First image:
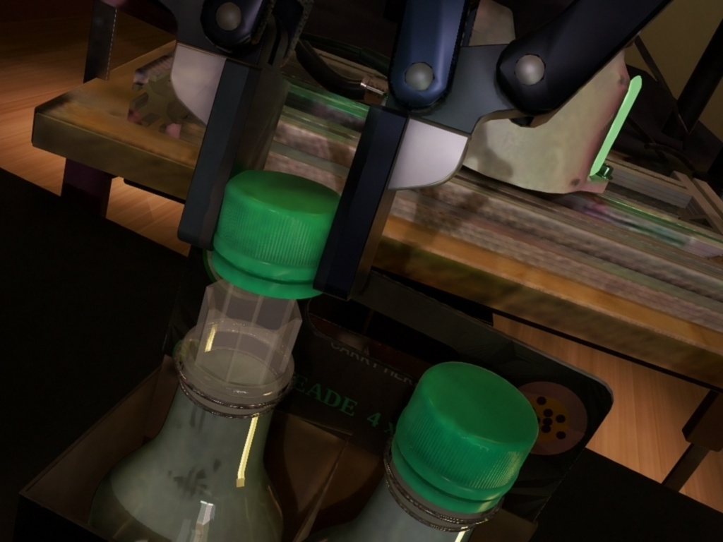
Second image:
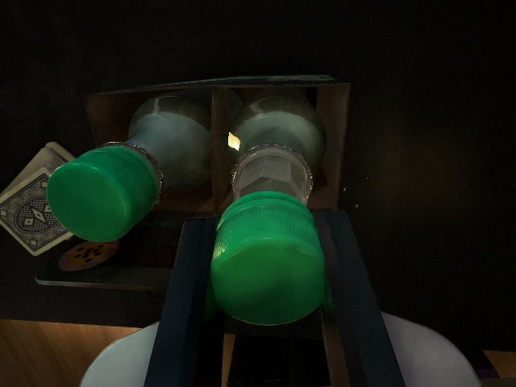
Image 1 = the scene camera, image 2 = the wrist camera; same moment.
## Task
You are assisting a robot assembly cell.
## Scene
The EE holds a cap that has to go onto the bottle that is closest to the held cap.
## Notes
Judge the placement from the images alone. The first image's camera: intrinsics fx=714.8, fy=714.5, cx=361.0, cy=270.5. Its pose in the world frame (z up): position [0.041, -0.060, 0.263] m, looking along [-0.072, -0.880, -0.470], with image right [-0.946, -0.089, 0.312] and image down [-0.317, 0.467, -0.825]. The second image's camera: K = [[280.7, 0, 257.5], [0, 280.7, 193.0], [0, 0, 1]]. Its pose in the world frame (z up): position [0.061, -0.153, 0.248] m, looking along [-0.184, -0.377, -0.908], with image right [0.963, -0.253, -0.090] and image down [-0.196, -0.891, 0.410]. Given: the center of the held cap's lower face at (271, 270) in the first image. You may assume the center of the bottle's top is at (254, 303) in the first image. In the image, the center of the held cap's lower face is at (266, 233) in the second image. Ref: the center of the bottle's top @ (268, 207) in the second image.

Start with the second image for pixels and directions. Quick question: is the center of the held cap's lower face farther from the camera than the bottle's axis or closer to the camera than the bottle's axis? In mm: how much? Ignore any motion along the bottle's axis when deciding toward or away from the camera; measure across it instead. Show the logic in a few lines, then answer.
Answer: The second image: leading end at (266, 233), bottle at (268, 207)
The first image: leading end at (271, 270), bottle at (254, 303)
Let g be the gap along the axis, d the offset away from the second image's camera, and s the offset to the right in the second image
s ≈ 0.3 mm
In the second image it looks 6.6 mm out along the axis: 0.46 g + 0.89 d = 6.6
In the first image it looks 7.5 mm out along the axis: 0.84 g + 0.5 d + 0.22 s = 7.5
Solving: g = 6.4 mm, d = 4.1 mm
So: Farther, 4.1 mm

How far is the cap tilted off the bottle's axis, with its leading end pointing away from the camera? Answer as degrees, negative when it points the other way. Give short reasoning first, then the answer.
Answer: Leading end at (266, 233)
10 mm back along its center line: (268, 260)
If it were straight, that would be at (263, 257)
The difference has a component of 2.7 px farther from the camera
At about 3.6 px/mm, that's 2.7 / 3.6 = 0.8 mm
Its back end leans asin(0.8 / 10) = 5° that way, so its leading end points closer to the camera
So: -5

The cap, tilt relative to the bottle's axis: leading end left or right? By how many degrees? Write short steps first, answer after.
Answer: Leading end at (266, 233)
10 mm back along its center line: (268, 260)
If it were straight, that would be at (263, 257)
The difference has a component of 4.6 px right
At about 4.43 px/mm, that's 4.6 / 4.43 = 1.0 mm
Its back end leans asin(1.0 / 10) = 6° that way, so its leading end points left
So: Left, 6°
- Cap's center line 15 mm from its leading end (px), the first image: (286, 204)
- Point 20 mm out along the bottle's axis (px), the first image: (279, 221)
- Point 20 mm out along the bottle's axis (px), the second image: (263, 251)
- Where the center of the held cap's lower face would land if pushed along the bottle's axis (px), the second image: (268, 220)
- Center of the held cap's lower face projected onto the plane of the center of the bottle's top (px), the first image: (263, 295)
